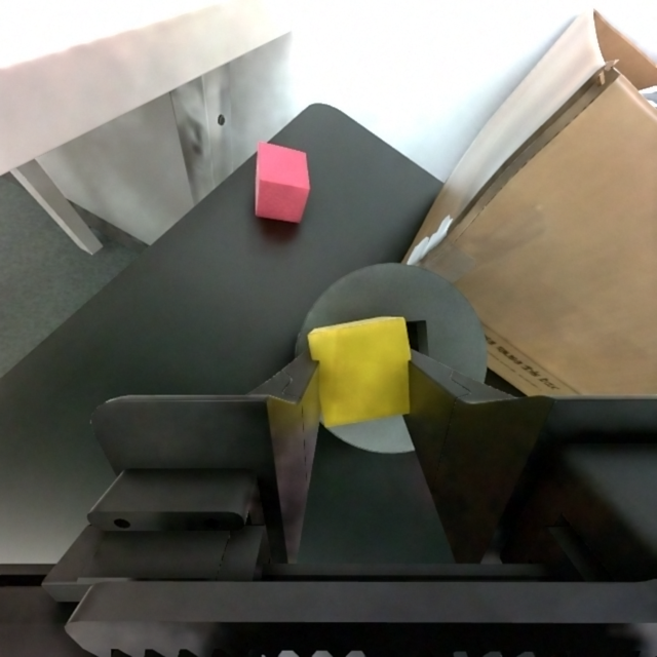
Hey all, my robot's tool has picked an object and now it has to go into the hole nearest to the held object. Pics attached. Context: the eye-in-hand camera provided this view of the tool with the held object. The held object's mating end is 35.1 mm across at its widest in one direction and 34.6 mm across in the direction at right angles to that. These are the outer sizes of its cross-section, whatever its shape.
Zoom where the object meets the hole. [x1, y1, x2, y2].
[230, 220, 520, 510]
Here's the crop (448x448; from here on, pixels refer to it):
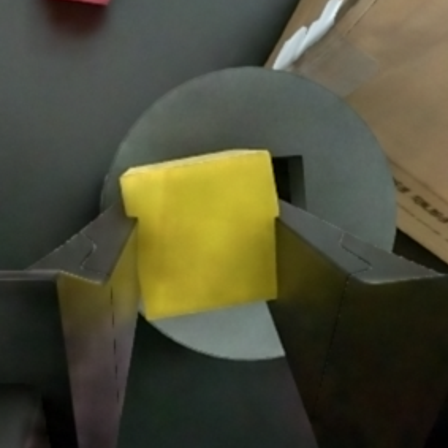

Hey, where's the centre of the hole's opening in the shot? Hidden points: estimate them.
(249, 216)

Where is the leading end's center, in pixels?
(191, 211)

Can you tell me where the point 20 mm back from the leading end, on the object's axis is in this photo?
(198, 224)

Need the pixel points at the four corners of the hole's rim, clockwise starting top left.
(187, 165), (302, 154), (311, 266), (198, 276)

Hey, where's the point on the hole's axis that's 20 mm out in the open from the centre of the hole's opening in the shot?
(269, 228)

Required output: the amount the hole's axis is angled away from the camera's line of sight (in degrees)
17

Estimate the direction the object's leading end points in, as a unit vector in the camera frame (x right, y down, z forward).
[0.01, -0.06, 1.00]

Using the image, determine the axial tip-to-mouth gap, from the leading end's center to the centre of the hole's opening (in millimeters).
1.0

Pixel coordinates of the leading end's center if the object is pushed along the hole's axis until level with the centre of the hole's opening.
(190, 210)

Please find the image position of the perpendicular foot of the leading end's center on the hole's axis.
(250, 216)

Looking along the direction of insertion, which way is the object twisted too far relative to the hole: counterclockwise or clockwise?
counterclockwise

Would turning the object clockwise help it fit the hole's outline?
Yes.

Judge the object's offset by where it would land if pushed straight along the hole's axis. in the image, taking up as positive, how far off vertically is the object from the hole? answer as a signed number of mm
+1.7 mm

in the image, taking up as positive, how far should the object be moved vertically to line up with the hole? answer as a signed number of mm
-1.7 mm

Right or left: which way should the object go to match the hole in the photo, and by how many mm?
Right, 19.3 mm

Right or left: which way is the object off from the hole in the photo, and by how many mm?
Left, 19.3 mm

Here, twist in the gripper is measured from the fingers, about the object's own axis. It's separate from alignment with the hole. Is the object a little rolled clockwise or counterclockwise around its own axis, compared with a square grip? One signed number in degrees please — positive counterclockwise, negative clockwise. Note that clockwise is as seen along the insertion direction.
10

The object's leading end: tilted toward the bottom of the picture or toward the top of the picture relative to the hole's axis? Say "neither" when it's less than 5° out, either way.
neither
